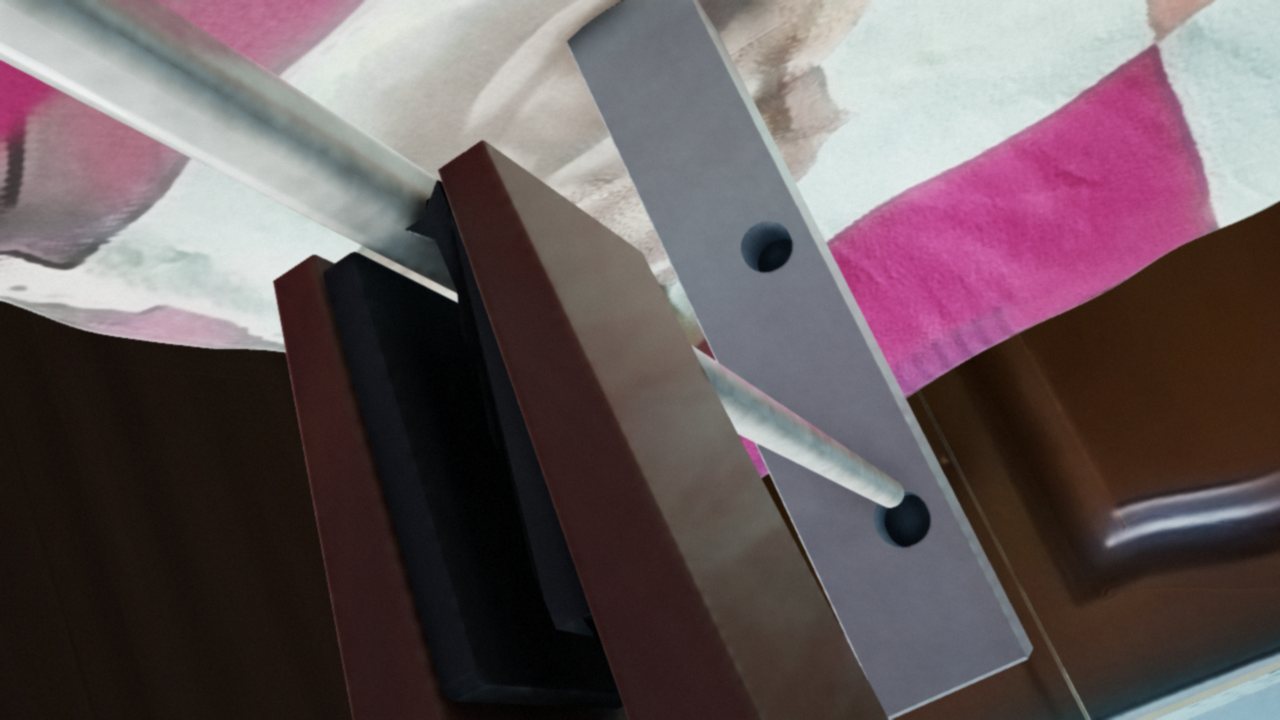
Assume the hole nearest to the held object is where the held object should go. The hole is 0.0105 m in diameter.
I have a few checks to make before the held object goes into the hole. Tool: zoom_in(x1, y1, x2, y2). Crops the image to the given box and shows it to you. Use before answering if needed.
zoom_in(800, 450, 990, 640)
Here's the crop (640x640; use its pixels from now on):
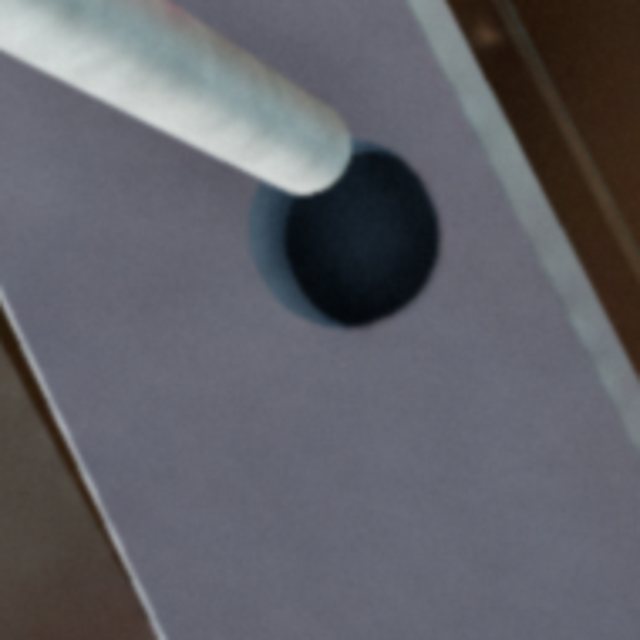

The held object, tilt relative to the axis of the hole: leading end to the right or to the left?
right

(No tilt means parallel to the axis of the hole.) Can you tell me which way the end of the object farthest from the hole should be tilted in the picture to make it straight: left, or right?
Right

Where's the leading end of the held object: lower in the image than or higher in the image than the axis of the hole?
higher

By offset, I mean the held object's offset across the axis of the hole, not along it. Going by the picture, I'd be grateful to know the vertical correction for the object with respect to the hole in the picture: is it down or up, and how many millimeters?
Down, 3.0 mm

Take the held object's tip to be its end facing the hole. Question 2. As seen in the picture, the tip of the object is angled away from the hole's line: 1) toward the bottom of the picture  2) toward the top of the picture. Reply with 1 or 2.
1

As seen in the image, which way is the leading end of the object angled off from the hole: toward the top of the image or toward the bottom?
bottom
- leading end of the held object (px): (310, 150)
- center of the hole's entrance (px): (343, 232)
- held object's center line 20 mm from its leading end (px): (184, 77)
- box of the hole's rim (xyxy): [248, 137, 439, 328]
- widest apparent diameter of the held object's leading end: 95 px
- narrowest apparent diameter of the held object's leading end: 91 px
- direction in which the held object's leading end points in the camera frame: [0.45, 0.25, 0.85]
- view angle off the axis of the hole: 7 deg

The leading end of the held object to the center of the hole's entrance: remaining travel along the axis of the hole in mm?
Unclear when looking along the axis: about 28 to 55 mm. A look from the side would settle it.
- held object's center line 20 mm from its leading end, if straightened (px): (253, 128)
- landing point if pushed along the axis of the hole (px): (383, 179)
